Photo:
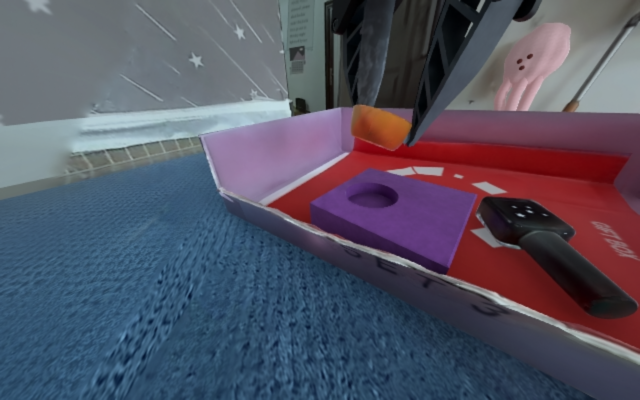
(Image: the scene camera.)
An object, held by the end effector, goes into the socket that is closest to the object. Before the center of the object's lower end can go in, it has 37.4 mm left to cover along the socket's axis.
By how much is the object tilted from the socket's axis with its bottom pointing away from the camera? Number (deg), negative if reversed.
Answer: -17
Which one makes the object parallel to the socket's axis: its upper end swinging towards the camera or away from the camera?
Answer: towards
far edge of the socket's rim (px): (372, 182)
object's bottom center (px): (371, 143)
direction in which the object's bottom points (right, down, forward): [-0.34, 0.88, 0.32]
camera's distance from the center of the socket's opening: 14.6 cm
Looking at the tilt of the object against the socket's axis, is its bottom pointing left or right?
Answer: left
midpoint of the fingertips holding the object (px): (376, 142)
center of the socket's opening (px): (371, 193)
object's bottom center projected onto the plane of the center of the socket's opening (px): (366, 192)
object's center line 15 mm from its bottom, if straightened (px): (374, 118)
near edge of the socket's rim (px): (369, 207)
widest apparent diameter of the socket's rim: 54 px
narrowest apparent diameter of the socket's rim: 25 px
